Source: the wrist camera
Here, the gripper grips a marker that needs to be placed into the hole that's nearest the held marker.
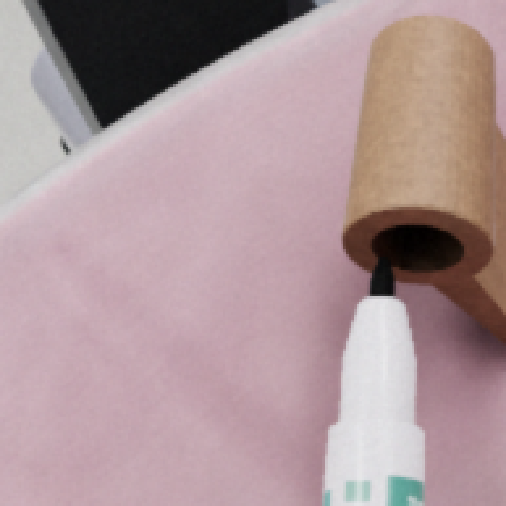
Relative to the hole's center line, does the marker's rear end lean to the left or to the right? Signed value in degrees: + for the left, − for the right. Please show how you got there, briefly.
Leading end at (383,259)
30 mm back along its center line: (376,425)
If it were straight, that would be at (366,424)
The difference has a component of 10.2 px to the right
At about 6.28 px/mm, that's 10.2 / 6.28 = 1.6 mm
Its rear end leans asin(1.6 / 30) = 3° that way, so its leading end points to the left
Final answer: -3
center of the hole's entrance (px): (417,249)
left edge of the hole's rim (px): (370,245)
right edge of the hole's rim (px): (463,254)
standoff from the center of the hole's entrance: 1.3 mm
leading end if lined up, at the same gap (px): (416,256)
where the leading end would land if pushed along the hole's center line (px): (384,253)
